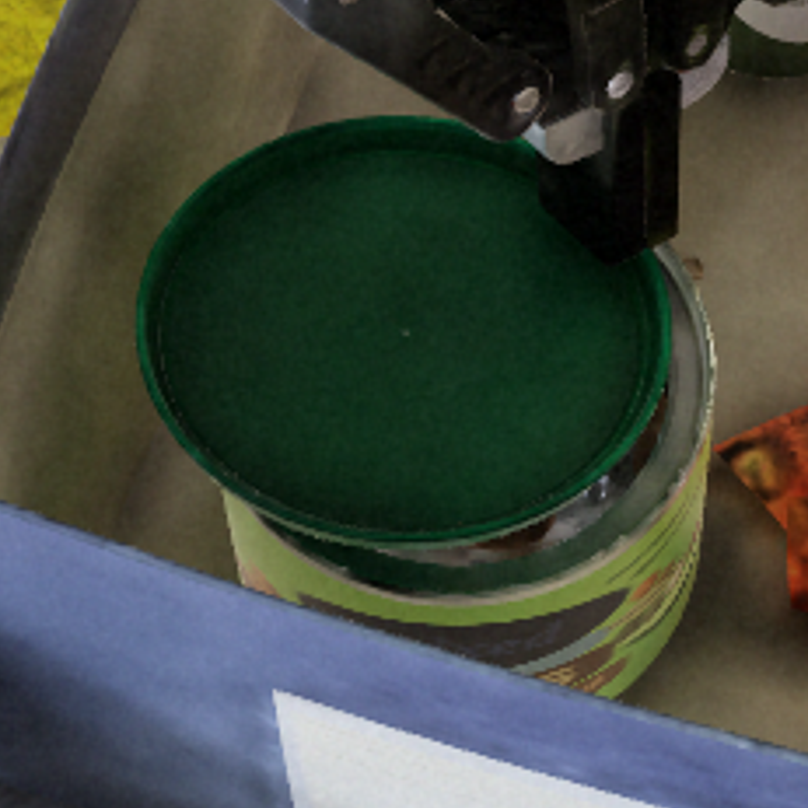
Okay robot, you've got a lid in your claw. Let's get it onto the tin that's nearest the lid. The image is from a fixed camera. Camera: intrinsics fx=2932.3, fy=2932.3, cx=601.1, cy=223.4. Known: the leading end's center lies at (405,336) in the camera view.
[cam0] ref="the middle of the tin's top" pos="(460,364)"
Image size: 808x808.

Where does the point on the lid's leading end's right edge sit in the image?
(660,332)
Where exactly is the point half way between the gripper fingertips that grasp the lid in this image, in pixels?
(608,221)
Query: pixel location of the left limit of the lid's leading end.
(144,341)
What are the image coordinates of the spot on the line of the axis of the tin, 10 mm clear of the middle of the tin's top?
(458,334)
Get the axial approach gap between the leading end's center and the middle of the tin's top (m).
0.010 m
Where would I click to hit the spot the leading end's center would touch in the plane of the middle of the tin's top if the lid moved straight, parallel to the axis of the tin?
(407,366)
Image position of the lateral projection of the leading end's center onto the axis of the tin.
(458,334)
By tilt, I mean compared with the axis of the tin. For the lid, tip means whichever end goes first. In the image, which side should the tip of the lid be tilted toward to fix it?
Right
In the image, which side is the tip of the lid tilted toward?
Left
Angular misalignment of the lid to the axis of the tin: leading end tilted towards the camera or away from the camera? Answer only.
Towards
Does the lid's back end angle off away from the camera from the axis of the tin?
Yes
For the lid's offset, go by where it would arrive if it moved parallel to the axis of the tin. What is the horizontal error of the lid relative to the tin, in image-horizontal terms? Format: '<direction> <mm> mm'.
left 9 mm
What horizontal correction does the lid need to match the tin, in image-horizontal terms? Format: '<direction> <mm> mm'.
right 9 mm
